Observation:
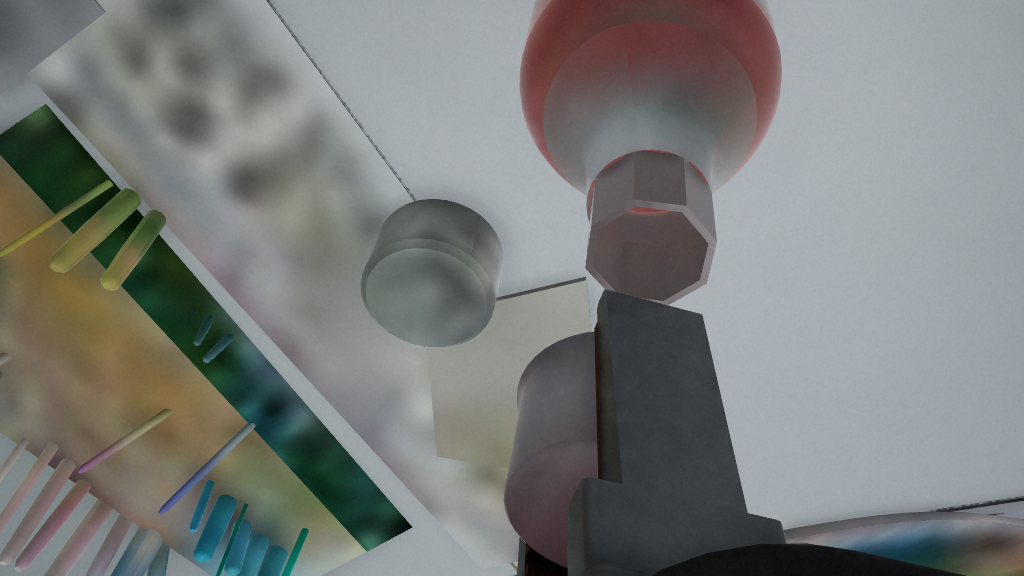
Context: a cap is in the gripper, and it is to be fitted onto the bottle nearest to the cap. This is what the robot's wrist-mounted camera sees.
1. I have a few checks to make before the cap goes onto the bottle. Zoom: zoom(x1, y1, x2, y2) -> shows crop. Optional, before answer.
zoom(440, 120, 840, 520)
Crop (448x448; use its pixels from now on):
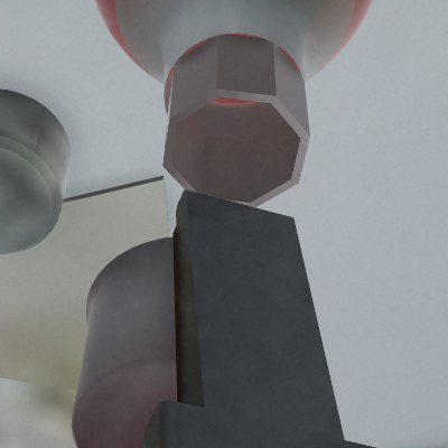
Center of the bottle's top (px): (234, 151)
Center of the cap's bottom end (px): (194, 320)
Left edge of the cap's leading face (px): (85, 315)
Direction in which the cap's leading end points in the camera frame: [0.14, -0.59, 0.79]
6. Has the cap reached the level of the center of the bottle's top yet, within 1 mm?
No
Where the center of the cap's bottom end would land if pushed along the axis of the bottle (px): (200, 188)
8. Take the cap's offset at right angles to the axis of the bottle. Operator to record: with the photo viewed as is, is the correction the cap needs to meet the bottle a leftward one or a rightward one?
Rightward
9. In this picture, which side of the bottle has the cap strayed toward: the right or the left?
It has strayed toward the left.
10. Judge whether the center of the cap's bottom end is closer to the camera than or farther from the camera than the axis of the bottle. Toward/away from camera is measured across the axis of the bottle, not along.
Farther
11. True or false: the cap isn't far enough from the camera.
False
